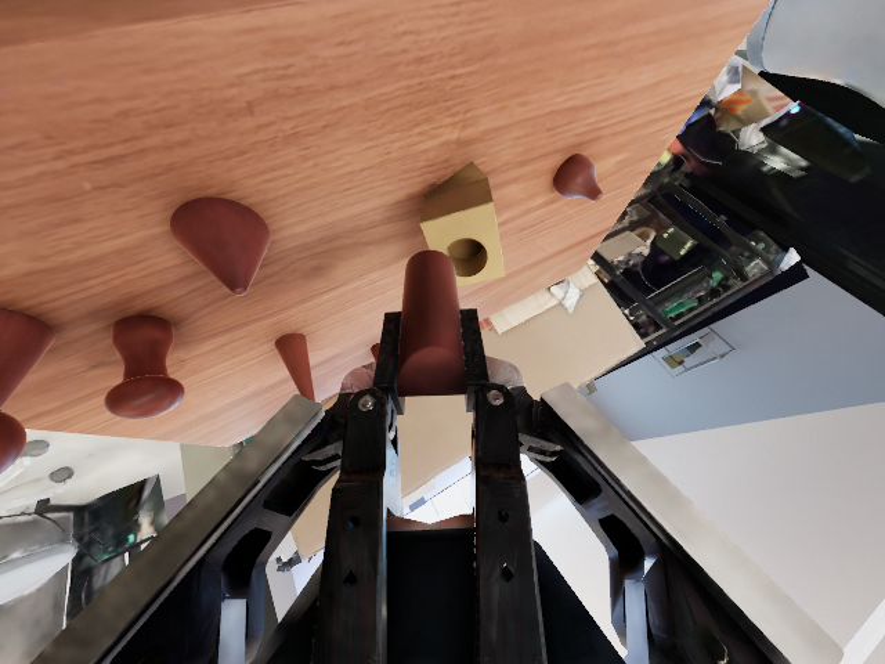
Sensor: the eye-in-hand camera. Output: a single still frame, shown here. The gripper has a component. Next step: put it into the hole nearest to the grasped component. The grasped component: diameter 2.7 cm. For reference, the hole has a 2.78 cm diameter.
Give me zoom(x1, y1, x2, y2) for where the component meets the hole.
zoom(270, 130, 610, 470)
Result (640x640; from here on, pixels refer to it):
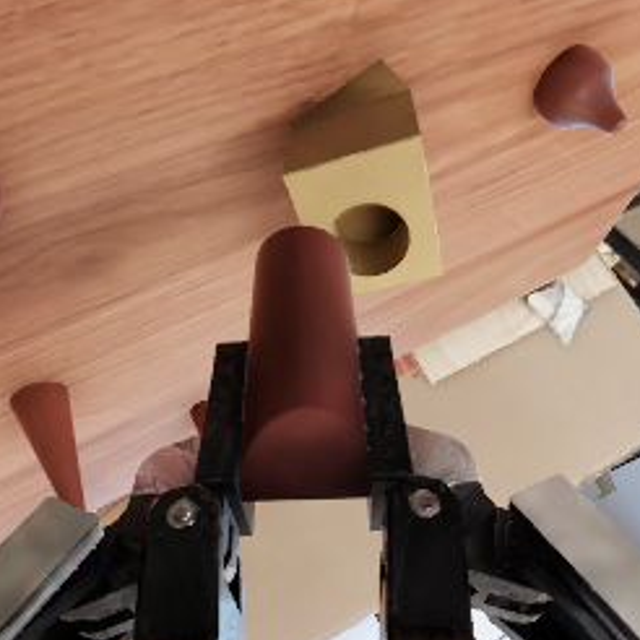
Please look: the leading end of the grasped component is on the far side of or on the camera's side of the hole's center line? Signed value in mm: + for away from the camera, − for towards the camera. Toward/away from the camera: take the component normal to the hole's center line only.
-8
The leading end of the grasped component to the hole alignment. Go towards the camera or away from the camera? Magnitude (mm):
8 mm away
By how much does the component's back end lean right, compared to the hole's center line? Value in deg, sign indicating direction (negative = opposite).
5
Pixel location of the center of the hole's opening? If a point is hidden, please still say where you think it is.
x=368, y=242
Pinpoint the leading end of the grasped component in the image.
x=302, y=267
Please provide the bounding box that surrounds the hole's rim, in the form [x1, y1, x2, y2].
[327, 203, 410, 276]
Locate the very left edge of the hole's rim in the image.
x=327, y=240
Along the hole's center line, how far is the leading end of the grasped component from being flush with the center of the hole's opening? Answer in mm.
27 mm
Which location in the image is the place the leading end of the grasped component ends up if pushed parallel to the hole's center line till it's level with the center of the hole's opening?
x=308, y=219
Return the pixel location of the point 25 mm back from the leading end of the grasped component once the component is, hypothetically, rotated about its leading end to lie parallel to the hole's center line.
x=295, y=323
